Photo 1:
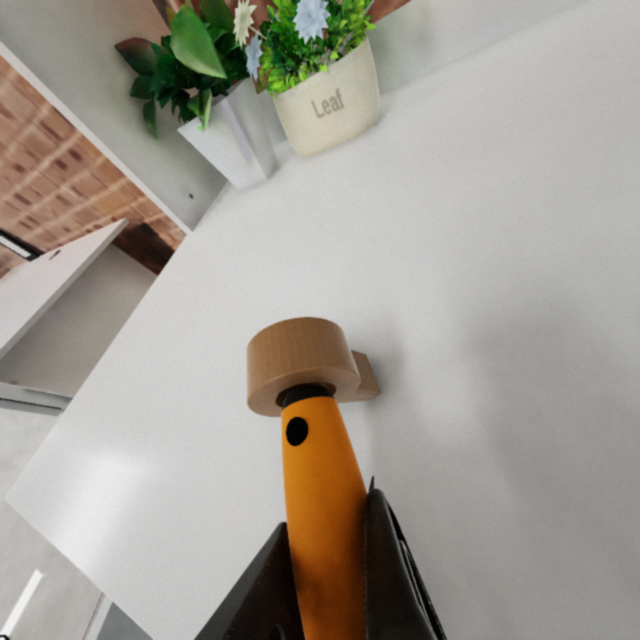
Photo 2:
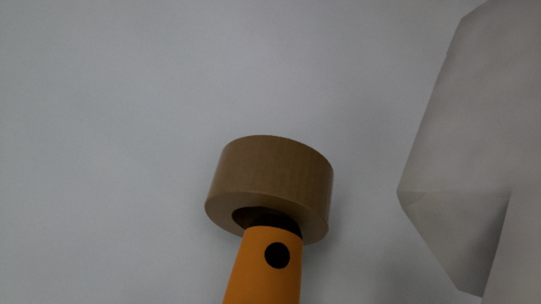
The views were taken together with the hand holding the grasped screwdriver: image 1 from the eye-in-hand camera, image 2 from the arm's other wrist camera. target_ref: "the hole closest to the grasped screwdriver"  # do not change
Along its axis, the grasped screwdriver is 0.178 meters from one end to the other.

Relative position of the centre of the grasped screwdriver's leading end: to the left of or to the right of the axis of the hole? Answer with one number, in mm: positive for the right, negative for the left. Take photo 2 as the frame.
4.5
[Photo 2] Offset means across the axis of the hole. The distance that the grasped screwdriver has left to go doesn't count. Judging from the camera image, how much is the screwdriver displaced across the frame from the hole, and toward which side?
4.5 mm toward the right
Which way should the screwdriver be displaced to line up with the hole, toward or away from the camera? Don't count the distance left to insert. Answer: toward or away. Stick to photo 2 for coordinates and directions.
away
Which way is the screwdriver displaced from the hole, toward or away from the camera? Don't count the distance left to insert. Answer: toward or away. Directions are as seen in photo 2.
toward
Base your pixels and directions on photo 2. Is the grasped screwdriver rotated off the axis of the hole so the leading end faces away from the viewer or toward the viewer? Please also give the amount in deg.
Toward, 0.4 degrees
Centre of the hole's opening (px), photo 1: (306,396)
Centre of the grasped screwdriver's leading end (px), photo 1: (306,393)
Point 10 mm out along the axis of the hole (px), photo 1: (310,419)
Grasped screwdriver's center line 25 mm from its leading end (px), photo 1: (319,461)
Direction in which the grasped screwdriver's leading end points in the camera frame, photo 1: [-0.22, -0.76, 0.61]
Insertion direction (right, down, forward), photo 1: [-0.22, -0.75, 0.62]
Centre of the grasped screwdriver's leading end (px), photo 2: (276,222)
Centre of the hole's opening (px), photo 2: (265,222)
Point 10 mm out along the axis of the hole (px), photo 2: (259,246)
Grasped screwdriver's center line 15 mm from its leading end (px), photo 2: (269,261)
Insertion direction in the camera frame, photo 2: [0.19, -0.81, 0.56]
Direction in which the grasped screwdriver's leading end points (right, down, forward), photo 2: [0.19, -0.81, 0.55]
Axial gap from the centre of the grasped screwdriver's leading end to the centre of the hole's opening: 1.5 mm
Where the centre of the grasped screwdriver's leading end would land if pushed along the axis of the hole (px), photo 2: (277,219)
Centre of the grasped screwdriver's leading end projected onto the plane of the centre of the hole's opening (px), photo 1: (305,389)
